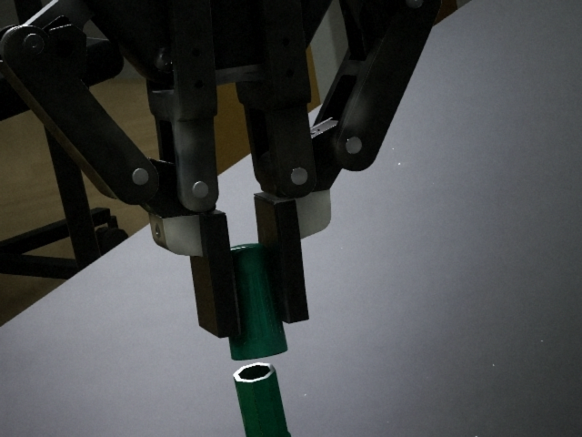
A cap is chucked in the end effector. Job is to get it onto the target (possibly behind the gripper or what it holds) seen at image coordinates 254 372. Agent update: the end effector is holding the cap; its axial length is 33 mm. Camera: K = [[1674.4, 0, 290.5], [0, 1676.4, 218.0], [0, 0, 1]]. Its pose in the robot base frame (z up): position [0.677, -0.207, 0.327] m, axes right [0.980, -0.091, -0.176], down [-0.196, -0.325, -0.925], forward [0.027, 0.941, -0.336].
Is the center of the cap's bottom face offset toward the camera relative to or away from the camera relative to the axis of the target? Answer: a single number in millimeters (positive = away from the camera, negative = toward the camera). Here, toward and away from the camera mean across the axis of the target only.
+0.3

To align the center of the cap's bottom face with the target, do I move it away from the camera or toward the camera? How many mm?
toward, 0.3 mm

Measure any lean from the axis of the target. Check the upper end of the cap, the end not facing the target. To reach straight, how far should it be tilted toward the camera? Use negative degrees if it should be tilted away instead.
17°

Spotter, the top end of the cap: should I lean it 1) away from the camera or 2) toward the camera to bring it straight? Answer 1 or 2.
2

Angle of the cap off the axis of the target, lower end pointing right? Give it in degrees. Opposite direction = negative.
-2

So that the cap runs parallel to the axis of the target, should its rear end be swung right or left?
left

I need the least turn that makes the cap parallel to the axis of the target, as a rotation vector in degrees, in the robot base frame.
[17, -2, 0]

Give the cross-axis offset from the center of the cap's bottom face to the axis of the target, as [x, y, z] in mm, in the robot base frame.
[-2.6, -0.4, 0.0]

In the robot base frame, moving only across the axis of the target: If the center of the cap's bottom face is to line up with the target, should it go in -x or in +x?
-x

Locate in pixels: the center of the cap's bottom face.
(259, 354)

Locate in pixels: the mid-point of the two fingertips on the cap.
(252, 323)

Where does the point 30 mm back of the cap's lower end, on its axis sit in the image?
(243, 256)

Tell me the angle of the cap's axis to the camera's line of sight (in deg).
83 deg

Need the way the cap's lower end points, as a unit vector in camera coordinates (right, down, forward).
[0.16, 0.99, 0.04]

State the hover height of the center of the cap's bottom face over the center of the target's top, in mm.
5.1 mm

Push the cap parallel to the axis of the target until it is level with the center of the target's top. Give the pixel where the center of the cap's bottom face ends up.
(262, 370)

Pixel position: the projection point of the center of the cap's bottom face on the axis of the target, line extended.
(251, 357)

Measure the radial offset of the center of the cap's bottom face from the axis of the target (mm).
2.6 mm
